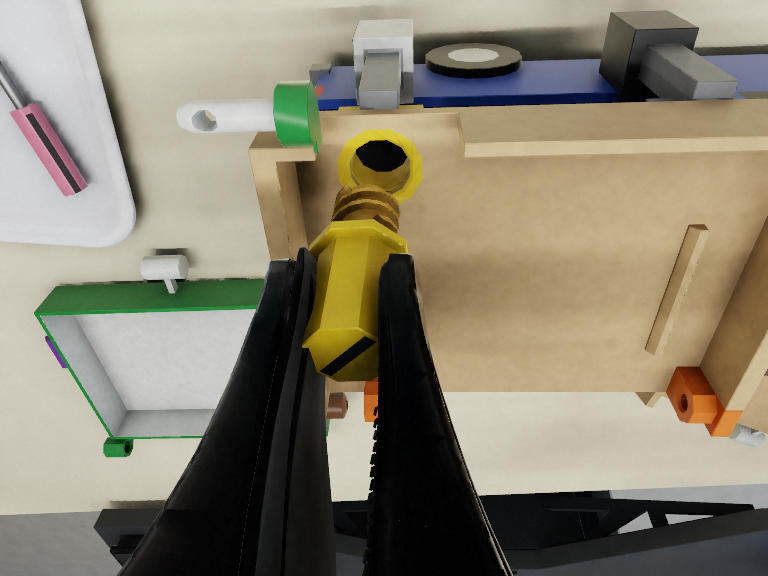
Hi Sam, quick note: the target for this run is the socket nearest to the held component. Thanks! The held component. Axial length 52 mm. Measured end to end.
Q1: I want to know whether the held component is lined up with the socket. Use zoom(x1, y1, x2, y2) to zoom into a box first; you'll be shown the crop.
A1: zoom(170, 50, 500, 380)
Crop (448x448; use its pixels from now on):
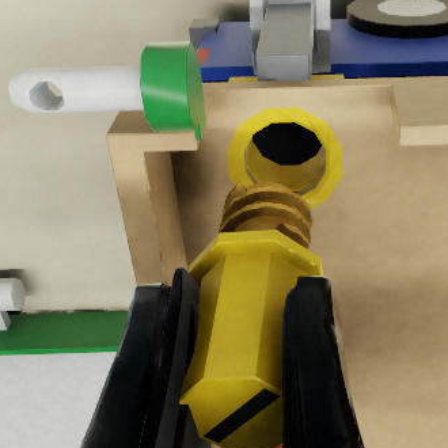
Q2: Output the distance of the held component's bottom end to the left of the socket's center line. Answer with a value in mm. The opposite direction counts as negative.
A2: 2.5
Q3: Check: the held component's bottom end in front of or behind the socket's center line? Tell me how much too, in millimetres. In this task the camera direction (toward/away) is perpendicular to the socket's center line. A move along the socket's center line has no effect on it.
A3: in front, 2.2 mm
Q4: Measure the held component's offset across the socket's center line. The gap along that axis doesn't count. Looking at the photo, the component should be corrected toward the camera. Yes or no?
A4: No
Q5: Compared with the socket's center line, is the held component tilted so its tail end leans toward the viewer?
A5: no
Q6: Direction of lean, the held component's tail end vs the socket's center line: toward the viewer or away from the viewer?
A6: away
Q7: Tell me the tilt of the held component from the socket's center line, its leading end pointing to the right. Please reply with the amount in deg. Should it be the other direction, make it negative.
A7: 1
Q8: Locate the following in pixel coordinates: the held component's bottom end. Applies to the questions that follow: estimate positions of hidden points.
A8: [268, 209]
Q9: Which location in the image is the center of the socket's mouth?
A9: [285, 163]
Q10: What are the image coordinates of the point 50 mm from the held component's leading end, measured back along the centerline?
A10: [241, 405]
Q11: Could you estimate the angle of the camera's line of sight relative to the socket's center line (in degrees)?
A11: 26°
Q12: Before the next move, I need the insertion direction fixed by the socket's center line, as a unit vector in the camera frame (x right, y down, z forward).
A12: [0.04, -0.61, 0.79]
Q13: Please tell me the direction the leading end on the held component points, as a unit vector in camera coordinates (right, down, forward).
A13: [0.06, -0.73, 0.68]
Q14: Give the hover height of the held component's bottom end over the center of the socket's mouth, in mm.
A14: 26.5 mm
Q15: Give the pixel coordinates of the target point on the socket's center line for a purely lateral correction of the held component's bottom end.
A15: [279, 220]
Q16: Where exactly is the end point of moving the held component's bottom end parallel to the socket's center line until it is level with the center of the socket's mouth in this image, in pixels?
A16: [275, 153]
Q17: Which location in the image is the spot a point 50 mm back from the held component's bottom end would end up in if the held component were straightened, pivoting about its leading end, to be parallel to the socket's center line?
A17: [248, 371]
